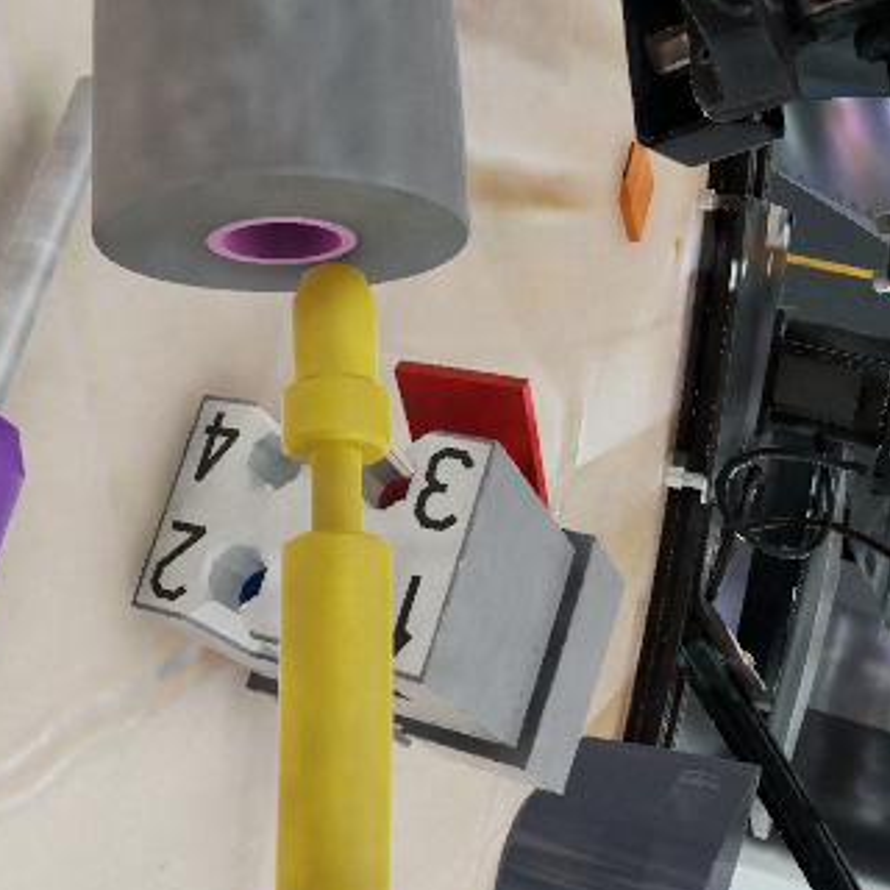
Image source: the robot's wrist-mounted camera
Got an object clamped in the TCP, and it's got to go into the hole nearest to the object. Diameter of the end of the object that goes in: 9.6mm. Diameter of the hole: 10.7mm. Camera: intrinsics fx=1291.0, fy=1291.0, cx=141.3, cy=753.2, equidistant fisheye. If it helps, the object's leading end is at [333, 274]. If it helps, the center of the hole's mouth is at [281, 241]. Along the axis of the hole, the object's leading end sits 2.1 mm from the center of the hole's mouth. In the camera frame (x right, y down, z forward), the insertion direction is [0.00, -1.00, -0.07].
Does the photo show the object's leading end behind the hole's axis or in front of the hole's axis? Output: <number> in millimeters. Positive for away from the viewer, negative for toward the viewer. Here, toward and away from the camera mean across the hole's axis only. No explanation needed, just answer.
3.3
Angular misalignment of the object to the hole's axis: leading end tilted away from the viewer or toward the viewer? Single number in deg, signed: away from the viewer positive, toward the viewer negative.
9
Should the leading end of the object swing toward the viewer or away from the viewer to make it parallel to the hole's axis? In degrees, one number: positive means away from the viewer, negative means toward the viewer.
-9
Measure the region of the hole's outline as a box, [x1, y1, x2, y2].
[221, 222, 342, 259]
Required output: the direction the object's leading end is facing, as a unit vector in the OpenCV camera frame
[0.03, -1.00, 0.08]
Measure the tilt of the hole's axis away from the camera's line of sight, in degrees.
72°
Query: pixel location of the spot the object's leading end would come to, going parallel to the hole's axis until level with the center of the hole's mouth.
[332, 252]
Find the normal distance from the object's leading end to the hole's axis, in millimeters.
5.6 mm
